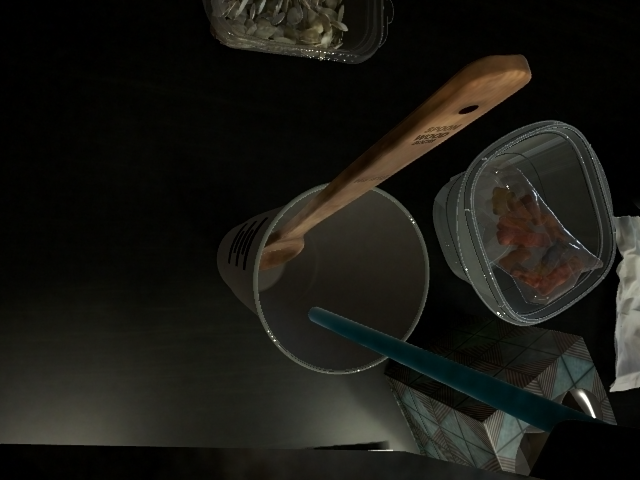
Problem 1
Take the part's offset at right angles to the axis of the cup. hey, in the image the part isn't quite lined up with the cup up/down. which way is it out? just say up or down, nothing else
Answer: down
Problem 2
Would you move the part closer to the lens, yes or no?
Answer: No
